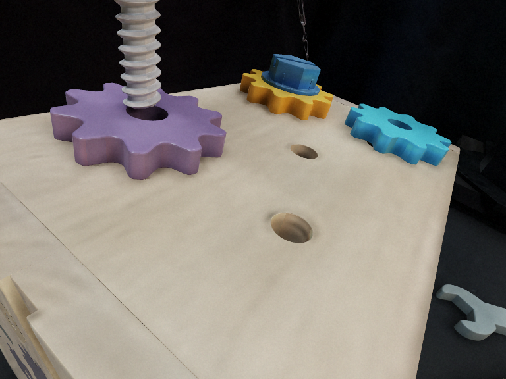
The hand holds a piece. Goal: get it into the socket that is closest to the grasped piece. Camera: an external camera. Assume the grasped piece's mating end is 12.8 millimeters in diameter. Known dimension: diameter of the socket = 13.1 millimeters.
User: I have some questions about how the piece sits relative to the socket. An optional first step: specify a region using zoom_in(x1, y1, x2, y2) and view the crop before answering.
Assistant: zoom_in(30, 0, 210, 180)
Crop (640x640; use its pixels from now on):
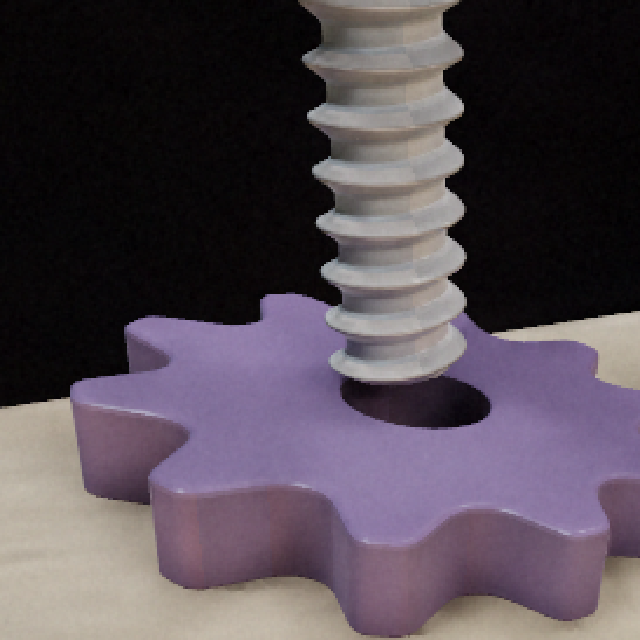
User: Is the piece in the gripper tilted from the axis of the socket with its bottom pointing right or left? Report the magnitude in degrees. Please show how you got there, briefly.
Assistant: Bottom at [393, 369]
20 mm back along its center line: [381, 132]
If it were straight, that would be at [397, 135]
The difference has a component of 17.4 px left
At about 13.35 px/mm, that's 17.4 / 13.35 = 1.3 mm
Its top leans asin(1.3 / 20) = 4° that way, so its bottom points right
Final answer: 4° right
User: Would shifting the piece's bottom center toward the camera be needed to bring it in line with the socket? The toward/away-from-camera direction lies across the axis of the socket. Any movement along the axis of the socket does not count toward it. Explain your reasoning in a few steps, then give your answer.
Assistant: Bottom at [393, 369], socket at [417, 396]
Gap along the axis ≈ 2.0 mm
Pushed straight in, it lands at [392, 390]
Its miss has a component of 4.1 px away from the camera
Scale that way ≈ 4.33 px/mm
Offset = 4.1 / 4.33 = 0.9 mm
Final answer: Yes
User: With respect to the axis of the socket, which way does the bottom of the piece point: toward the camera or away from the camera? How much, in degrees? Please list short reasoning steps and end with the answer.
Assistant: Bottom at [393, 369]
20 mm back along its center line: [381, 132]
If it were straight, that would be at [397, 135]
The difference has a component of 1.1 px away from the camera
At about 2.7 px/mm, that's 1.1 / 2.7 = 0.4 mm
Its top leans asin(0.4 / 20) = 1° that way, so its bottom points toward the camera
Final answer: 1° toward
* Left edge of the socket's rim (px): [340, 388]
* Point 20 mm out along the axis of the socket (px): [425, 169]
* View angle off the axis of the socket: 67°
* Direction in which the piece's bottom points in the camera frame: [-0.16, 0.81, 0.56]
